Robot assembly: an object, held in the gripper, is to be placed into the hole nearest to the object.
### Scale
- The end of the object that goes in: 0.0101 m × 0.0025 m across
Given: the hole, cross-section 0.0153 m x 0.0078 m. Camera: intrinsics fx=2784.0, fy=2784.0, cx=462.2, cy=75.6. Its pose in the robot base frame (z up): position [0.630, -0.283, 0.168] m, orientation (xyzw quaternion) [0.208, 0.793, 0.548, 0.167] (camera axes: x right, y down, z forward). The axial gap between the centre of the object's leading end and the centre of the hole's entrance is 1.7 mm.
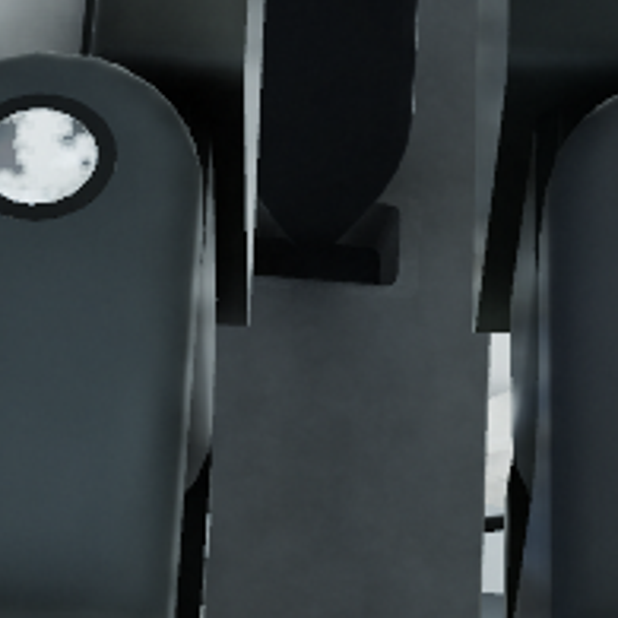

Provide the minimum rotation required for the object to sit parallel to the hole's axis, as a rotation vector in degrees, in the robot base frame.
[0, 0, -5]
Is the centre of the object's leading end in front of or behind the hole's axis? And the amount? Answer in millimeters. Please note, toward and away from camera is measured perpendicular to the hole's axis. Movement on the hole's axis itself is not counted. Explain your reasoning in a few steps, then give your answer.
Leading end at [313, 235], hole at [313, 237]
Gap along the axis ≈ 1.7 mm
Pushed straight in, it lands at [311, 240]
Its miss has a component of 3.5 px toward the viewer
Scale that way ≈ 10.86 px/mm
Offset = 3.5 / 10.86 = 0.3 mm
Answer: In front, 0.3 mm
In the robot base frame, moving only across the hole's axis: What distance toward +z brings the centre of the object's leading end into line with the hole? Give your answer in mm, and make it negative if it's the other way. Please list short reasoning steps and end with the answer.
Move to the right ≈ 0.1 mm, along [-0.73, 0.61, 0.29]
Move away from the viewer ≈ 0.3 mm, along [-0.22, 0.19, -0.96]
z: 0.1 × 0.29 + 0.3 × -0.96 = -0.3 mm
Answer: -0.3
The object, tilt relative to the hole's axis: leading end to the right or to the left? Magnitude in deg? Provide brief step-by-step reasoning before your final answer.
Leading end at [313, 235]
50 mm back along its center line: [324, 29]
If it were straight, that would be at [389, 36]
The difference has a component of 63.3 px to the left
At about 14.14 px/mm, that's 63.3 / 14.14 = 4.5 mm
Its tail end leans asin(4.5 / 50) = 5° that way, so its leading end points to the right
Answer: Right, 5°
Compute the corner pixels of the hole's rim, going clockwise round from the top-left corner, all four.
[229, 187], [401, 202], [397, 286], [223, 272]
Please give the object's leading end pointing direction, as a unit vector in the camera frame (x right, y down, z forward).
[-0.07, 0.34, 0.94]
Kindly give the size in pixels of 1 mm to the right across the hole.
11.4
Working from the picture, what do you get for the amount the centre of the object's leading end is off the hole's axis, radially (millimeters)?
0.3 mm
